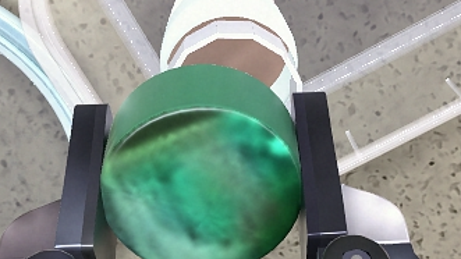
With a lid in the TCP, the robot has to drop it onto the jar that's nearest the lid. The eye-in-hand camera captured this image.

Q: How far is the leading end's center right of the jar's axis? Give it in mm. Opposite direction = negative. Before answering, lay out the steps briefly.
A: Leading end at (203,149), jar at (233,99)
Gap along the axis ≈ 28.9 mm
Pushed straight on, it lands at (204,106)
Its miss has a component of 29.3 px left
Scale that way ≈ 3.88 px/mm
Offset = 29.3 / 3.88 = 7.6 mm
Final answer: -7.6
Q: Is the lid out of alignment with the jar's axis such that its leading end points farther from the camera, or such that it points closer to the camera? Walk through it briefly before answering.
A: Leading end at (203,149)
10 mm back along its center line: (202,175)
If it were straight, that would be at (202,168)
The difference has a component of 8.2 px farther from the camera
At about 4.45 px/mm, that's 8.2 / 4.45 = 1.8 mm
Its tail end leans asin(1.8 / 10) = 10° that way, so its leading end points closer to the camera
Final answer: closer
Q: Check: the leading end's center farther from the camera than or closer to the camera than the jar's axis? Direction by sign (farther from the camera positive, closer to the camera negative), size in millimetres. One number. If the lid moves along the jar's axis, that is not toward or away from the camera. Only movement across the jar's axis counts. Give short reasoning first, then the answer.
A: Leading end at (203,149), jar at (233,99)
Gap along the axis ≈ 28.9 mm
Pushed straight on, it lands at (204,106)
Its miss has a component of 5.5 px farther from the camera
Scale that way ≈ 3.67 px/mm
Offset = 5.5 / 3.67 = 1.5 mm
Final answer: 1.5
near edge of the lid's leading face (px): (198,63)
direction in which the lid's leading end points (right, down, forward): [-0.02, -0.48, 0.88]
